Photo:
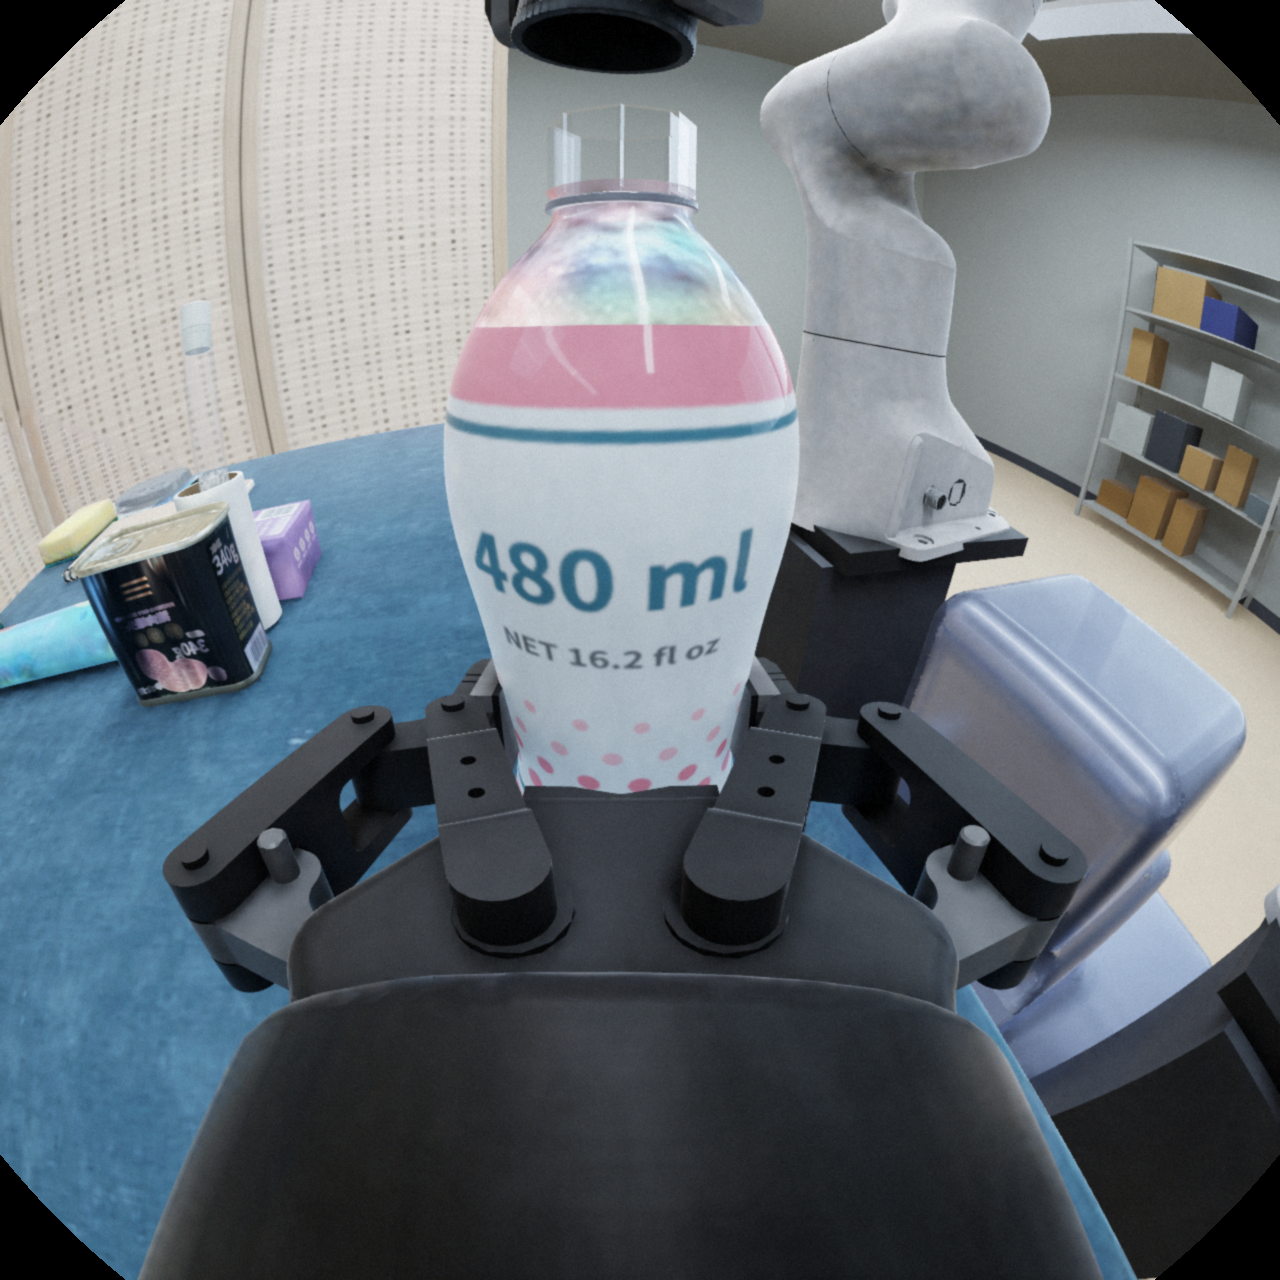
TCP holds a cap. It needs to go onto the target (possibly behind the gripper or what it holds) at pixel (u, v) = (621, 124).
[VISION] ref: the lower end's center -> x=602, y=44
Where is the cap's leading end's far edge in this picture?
x=602, y=73
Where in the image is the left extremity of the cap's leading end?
x=510, y=41
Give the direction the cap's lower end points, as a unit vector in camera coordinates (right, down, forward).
[-0.13, 0.81, 0.57]
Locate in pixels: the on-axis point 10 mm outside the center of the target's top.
x=622, y=77
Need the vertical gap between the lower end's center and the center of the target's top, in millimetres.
15.4
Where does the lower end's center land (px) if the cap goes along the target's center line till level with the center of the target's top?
x=600, y=117
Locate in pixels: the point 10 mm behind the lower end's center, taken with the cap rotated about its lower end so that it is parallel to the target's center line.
x=603, y=1
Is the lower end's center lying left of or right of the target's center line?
left
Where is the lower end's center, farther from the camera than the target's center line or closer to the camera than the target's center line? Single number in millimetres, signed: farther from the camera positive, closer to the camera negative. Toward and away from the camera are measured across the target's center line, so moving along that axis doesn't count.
-4.2
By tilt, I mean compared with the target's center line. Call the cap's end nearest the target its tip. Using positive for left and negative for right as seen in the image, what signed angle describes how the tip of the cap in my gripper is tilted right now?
7°
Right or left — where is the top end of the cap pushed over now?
It is pushed over to the right.
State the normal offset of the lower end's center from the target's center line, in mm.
5.5
